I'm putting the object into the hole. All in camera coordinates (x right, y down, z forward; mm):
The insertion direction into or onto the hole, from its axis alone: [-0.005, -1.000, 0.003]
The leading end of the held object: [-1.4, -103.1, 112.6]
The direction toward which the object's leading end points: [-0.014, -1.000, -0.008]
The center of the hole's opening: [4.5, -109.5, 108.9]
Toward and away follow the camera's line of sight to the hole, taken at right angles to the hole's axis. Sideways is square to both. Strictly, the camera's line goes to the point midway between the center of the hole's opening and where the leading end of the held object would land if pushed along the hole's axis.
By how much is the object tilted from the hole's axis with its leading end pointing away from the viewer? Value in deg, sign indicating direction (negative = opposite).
-1
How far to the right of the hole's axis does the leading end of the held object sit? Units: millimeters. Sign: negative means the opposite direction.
-6.1
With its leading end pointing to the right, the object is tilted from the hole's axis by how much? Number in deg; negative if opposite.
-1
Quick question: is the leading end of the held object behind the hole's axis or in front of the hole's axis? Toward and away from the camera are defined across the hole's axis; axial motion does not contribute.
Behind
